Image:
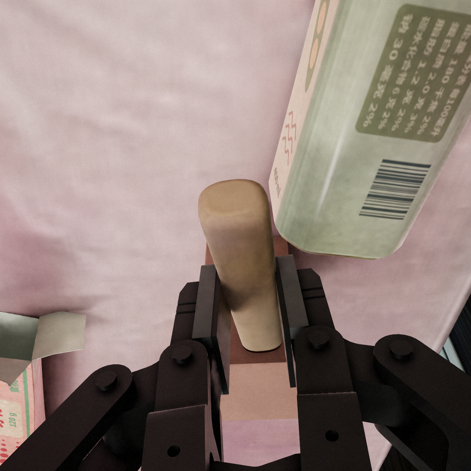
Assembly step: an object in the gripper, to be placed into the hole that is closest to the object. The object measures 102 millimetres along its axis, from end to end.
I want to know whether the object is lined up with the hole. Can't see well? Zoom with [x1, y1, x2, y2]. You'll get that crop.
[150, 170, 380, 400]
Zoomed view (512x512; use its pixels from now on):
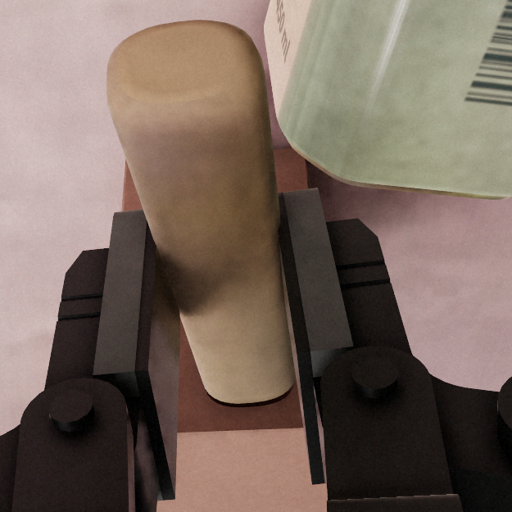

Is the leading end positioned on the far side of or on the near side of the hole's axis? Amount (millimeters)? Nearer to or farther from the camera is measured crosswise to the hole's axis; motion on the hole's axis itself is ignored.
near side, 10.7 mm

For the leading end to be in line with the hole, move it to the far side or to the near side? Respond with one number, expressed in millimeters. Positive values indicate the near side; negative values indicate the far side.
-10.7

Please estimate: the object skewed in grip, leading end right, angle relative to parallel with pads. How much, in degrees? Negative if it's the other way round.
0

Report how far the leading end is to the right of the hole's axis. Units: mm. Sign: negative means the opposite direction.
0.2

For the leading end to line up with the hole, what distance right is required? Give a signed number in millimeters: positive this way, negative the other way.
-0.2

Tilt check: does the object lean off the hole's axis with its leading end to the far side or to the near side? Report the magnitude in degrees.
far side, 17°

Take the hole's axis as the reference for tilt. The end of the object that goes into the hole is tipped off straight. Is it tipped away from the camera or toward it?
away

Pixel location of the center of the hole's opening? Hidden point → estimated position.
(248, 377)

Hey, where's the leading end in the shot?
(249, 370)

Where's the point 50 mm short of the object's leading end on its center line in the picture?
(224, 260)

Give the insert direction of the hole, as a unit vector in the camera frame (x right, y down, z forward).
[0.08, 0.74, 0.67]

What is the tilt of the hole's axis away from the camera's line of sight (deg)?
36°

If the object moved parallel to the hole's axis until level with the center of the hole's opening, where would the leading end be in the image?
(253, 421)
